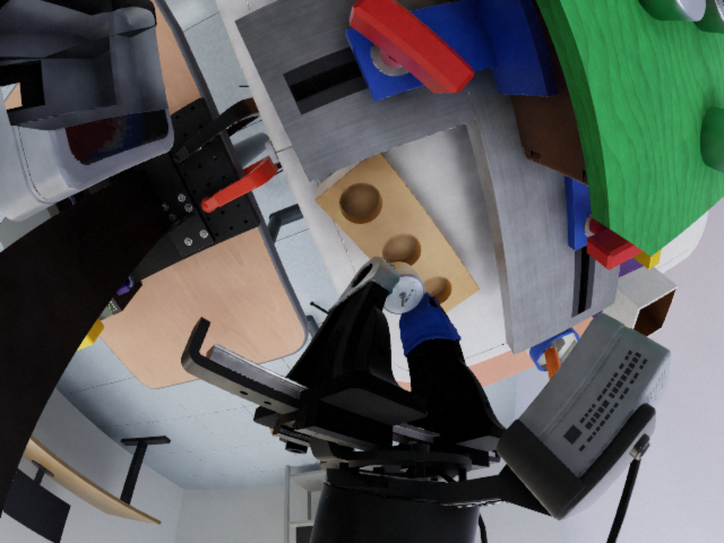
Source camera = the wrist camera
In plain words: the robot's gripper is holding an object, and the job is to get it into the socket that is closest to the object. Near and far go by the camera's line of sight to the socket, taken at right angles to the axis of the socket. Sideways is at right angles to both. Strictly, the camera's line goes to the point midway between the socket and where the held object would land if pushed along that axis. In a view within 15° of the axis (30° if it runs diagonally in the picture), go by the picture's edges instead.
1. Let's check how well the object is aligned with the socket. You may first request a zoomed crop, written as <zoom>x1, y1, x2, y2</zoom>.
<zoom>310, 200, 430, 320</zoom>
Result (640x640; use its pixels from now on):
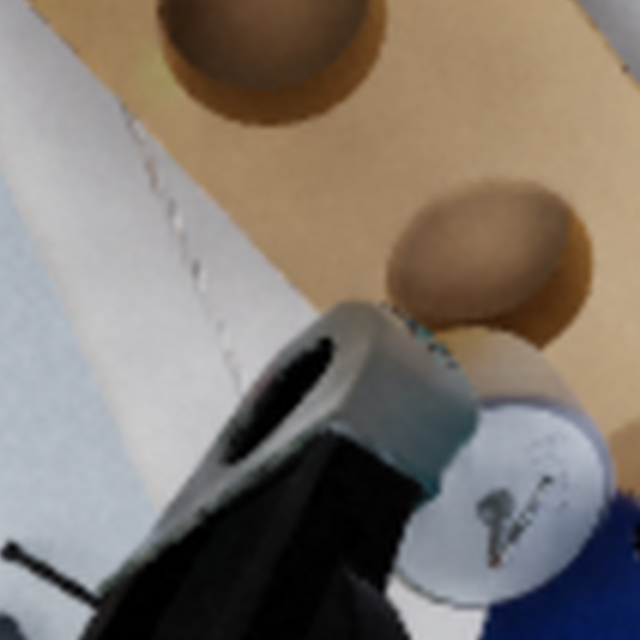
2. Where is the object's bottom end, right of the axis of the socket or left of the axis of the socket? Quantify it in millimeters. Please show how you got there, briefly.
Leading end at (455, 432), socket at (491, 275)
Gap along the axis ≈ 33.1 mm
Pushed straight in, it lands at (403, 285)
Its miss has a component of 85.2 px left
Scale that way ≈ 8.29 px/mm
Offset = 85.2 / 8.29 = 10.3 mm
Answer: left, 10.3 mm
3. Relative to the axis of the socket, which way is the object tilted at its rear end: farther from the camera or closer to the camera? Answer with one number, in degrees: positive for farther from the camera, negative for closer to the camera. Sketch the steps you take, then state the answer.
If it were straight, the object would be seen about 34° from end-on
It's seen about 34° from end-on
Its rear end leans 34 - 34 = 0°
Answer: 0
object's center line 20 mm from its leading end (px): (513, 536)
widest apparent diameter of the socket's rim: 212 px
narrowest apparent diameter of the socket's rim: 184 px
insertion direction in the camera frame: [-0.10, -0.50, 0.86]
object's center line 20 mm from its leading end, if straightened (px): (494, 545)
